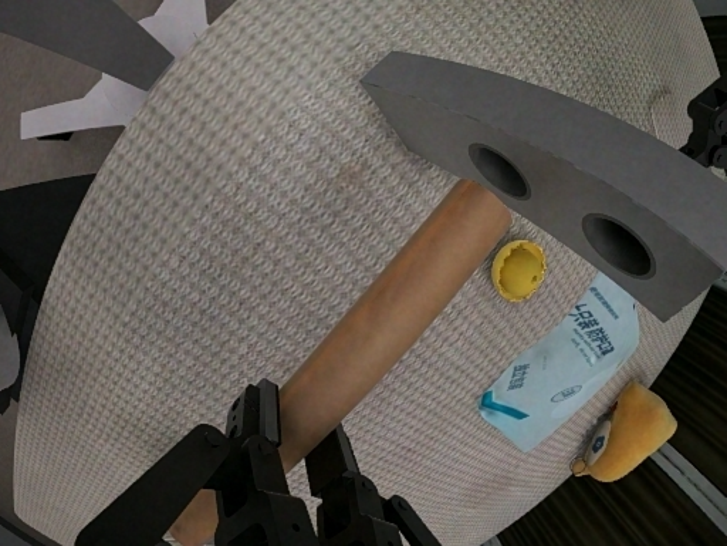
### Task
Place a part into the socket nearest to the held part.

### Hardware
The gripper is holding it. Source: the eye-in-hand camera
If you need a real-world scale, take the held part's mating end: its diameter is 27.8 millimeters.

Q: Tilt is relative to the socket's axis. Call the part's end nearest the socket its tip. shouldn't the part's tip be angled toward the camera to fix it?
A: yes
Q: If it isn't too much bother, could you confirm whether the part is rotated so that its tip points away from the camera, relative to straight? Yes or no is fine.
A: Yes
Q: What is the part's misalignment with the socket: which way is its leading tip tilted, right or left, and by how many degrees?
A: Left, 1.8 degrees
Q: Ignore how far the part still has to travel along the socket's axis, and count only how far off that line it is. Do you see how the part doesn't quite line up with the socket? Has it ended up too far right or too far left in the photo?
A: It's ended up too far right.
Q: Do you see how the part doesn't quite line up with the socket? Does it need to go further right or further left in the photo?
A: It needs to go further left.
